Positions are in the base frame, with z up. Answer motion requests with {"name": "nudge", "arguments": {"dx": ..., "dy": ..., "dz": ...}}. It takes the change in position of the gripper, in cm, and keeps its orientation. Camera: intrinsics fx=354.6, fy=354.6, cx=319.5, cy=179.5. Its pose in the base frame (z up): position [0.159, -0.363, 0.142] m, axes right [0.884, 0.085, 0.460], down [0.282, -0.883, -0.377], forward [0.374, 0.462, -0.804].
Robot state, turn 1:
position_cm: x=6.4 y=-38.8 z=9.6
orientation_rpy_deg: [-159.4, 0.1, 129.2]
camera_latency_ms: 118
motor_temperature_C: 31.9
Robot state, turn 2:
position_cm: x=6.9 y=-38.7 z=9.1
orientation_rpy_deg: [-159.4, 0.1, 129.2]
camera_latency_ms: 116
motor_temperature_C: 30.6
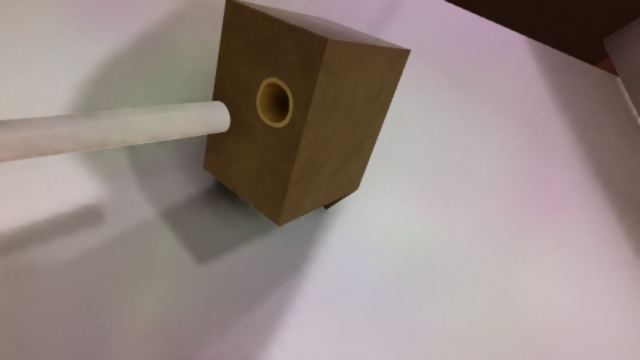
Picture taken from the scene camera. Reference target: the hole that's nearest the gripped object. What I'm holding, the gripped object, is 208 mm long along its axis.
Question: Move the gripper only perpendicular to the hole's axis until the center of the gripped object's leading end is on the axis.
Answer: {"name": "nudge", "arguments": {"dx": 0.1, "dy": 0.1, "dz": 0.3}}
